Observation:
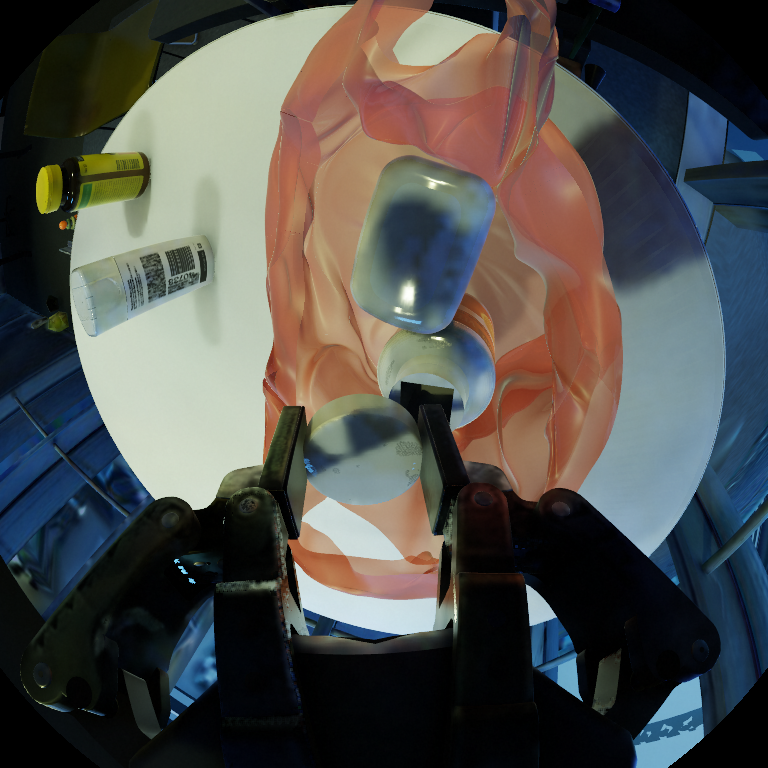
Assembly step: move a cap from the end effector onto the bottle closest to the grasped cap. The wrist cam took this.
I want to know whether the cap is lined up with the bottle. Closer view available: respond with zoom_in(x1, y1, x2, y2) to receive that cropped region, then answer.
zoom_in(250, 290, 530, 570)
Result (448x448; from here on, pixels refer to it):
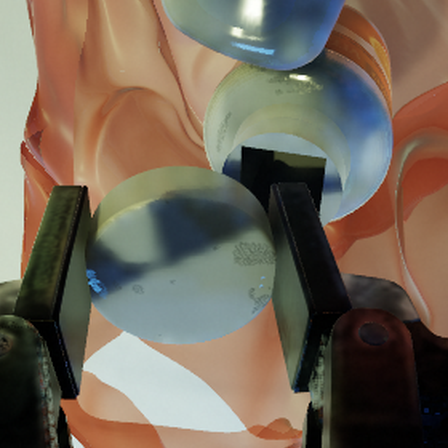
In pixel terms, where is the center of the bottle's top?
[280, 188]
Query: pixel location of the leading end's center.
[179, 245]
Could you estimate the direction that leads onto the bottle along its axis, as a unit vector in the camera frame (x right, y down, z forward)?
[0.29, -0.48, 0.83]
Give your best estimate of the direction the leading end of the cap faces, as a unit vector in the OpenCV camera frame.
[-0.08, -0.47, 0.88]
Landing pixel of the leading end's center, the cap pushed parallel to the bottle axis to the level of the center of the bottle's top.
[217, 176]
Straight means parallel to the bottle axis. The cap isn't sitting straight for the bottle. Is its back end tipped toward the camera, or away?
Toward
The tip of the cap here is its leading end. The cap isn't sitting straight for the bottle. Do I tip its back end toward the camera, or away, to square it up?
Away
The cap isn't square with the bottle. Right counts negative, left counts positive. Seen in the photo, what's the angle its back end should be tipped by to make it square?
19°
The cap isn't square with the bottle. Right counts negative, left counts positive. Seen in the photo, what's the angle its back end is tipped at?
-19°
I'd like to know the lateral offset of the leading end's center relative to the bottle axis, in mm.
16.5 mm
